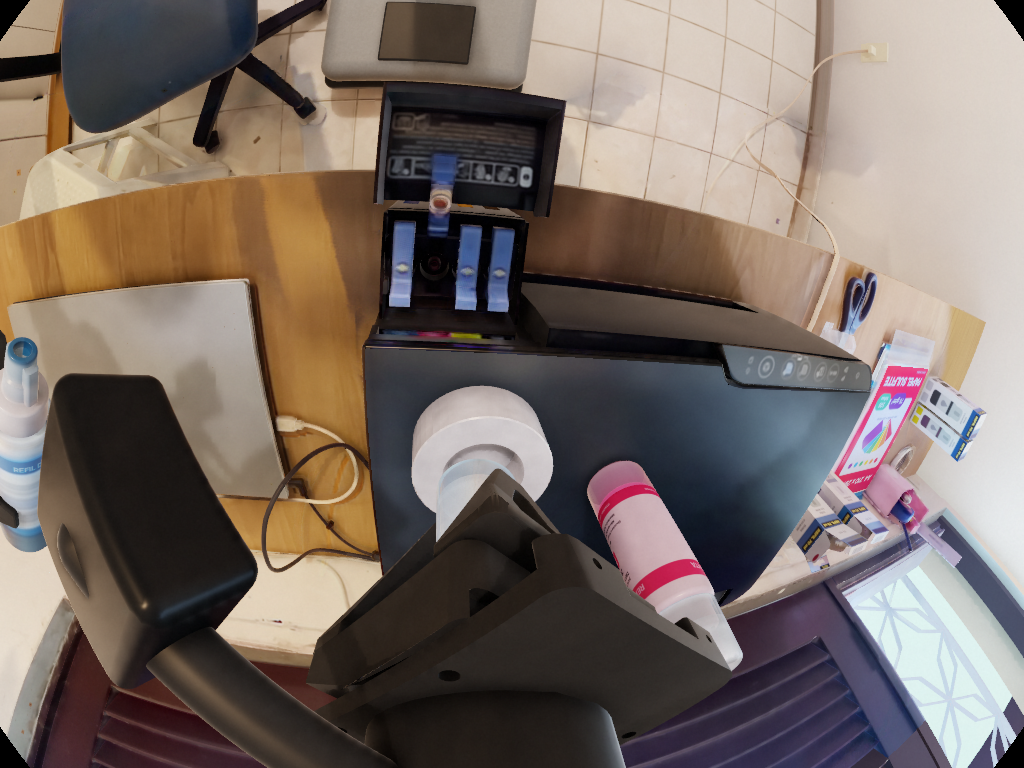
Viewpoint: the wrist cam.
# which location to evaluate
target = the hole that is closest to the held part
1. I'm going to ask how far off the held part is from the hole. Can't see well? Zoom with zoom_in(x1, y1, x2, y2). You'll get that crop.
zoom_in(390, 400, 550, 560)
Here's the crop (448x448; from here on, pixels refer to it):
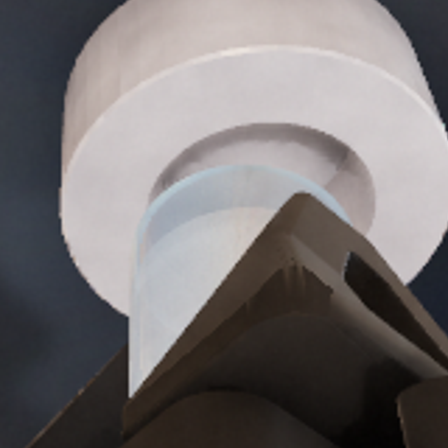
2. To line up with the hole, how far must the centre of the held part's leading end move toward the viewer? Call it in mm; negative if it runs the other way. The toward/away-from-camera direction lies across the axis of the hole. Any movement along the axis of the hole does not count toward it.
-4.1
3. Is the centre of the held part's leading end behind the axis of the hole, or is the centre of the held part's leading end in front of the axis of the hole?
In front
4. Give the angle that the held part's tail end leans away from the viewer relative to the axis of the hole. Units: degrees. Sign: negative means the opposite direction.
-10
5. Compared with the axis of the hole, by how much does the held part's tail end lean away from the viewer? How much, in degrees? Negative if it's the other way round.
-10
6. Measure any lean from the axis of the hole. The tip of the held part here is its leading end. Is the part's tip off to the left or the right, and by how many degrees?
The right, 3°
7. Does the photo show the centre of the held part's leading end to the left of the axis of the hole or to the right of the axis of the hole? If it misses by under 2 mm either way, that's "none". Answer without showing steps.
Left
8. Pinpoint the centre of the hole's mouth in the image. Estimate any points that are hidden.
[262, 214]
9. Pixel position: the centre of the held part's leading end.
[244, 260]
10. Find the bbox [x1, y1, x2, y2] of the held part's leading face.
[130, 162, 357, 348]
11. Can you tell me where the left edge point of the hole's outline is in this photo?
[147, 231]
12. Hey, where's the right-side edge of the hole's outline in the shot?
[376, 195]
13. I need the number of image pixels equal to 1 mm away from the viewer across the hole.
4.4
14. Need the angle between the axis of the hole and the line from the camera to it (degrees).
42°
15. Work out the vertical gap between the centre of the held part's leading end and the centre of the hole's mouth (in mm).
14.6 mm
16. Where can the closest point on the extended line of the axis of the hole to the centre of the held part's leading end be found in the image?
[272, 274]
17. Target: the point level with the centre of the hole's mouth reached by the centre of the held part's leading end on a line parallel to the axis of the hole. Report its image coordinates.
[235, 199]
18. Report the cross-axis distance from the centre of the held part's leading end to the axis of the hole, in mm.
5.7 mm
